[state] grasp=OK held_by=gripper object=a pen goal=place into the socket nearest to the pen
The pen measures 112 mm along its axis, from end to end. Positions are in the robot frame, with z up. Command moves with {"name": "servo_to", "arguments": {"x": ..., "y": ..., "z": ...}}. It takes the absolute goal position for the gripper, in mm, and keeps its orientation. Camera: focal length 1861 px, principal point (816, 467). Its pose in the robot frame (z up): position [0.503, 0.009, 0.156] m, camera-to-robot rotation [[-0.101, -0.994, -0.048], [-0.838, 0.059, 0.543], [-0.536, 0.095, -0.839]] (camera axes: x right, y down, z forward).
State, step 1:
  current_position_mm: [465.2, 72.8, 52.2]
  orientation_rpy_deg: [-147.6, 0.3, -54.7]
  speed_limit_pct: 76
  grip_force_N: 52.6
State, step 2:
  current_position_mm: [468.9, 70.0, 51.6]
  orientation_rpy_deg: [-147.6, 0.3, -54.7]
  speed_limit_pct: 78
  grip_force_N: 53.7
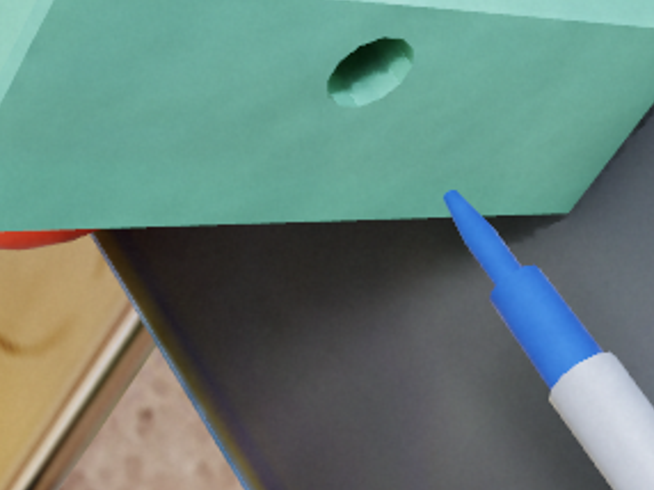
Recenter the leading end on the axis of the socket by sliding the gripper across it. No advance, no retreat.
{"name": "servo_to", "arguments": {"x": 469.8, "y": 68.7, "z": 53.5}}

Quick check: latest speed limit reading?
78%
